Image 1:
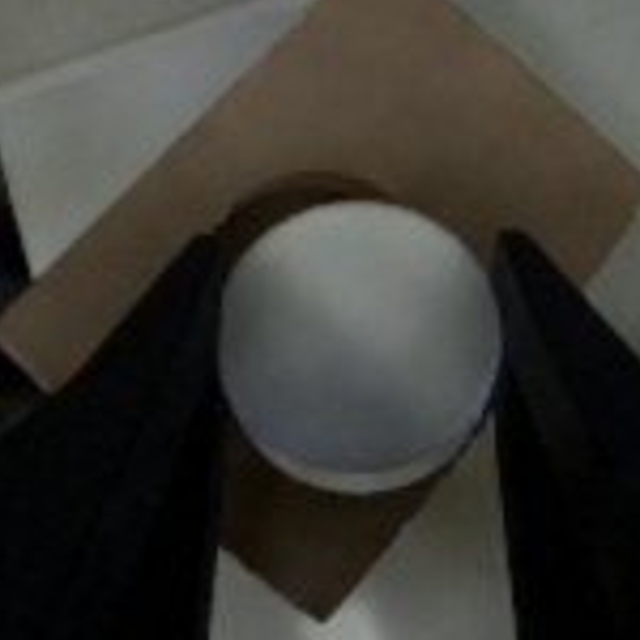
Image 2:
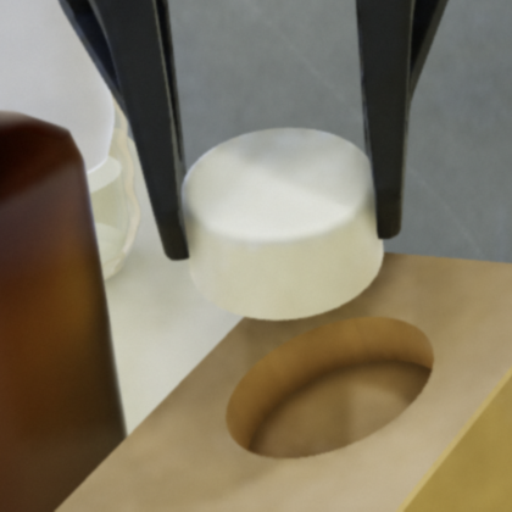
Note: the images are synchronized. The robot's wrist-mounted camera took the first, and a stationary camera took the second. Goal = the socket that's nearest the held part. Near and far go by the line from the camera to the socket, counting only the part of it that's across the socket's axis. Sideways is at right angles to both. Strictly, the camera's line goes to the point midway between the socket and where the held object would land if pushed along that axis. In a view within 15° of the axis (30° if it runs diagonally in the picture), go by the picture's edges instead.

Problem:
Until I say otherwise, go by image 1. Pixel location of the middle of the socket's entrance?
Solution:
x=324, y=292
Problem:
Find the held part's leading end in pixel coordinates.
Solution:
x=358, y=364
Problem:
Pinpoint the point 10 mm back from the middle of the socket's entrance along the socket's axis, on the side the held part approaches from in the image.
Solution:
x=342, y=279
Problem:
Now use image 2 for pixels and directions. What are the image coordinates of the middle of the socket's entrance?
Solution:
x=328, y=384
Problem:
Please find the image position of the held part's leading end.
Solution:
x=285, y=256
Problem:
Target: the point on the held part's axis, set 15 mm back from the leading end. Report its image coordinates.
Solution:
x=277, y=179
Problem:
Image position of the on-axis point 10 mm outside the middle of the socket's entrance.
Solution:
x=305, y=333
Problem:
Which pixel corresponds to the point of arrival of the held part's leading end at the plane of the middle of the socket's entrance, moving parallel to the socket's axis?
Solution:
x=324, y=344
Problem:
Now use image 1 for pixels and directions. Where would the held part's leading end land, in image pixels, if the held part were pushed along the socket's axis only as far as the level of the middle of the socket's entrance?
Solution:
x=323, y=376
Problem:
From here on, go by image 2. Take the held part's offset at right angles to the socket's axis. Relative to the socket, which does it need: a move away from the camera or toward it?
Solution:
toward
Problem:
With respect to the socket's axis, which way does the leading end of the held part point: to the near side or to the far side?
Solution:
far side
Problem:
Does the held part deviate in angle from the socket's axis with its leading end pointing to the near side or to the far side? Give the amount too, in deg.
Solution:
far side, 12 degrees
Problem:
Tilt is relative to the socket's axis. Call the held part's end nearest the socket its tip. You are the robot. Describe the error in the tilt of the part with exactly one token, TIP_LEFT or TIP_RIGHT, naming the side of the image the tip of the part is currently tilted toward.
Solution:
TIP_LEFT
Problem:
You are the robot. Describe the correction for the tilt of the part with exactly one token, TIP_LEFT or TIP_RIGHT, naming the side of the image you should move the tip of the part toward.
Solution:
TIP_RIGHT
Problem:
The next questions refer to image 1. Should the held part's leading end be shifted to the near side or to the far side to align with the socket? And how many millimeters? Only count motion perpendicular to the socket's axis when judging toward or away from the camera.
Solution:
far side, 5.5 mm
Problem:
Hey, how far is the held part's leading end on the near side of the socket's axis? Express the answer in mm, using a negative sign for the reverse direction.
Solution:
+5.5
